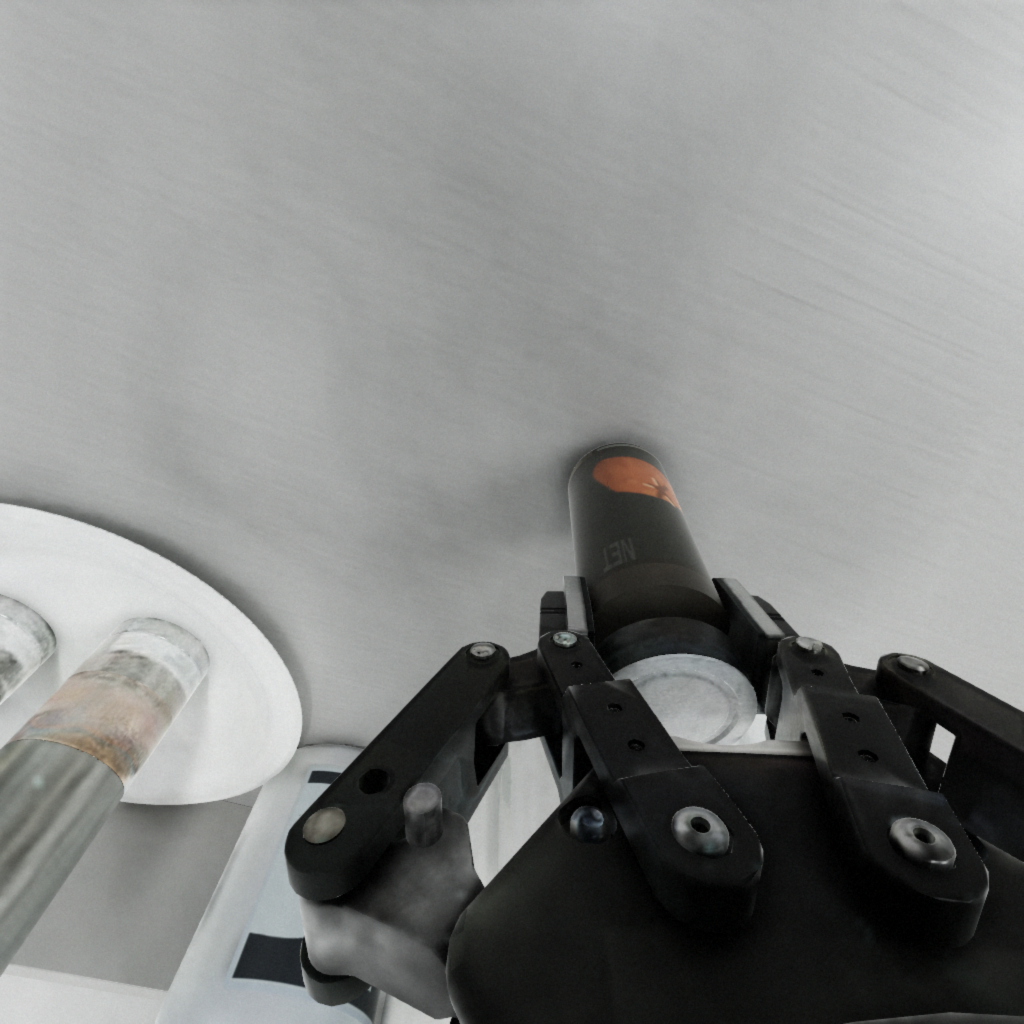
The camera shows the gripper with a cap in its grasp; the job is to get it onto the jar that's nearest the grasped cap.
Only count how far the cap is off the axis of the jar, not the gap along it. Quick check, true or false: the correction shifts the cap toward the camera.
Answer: True
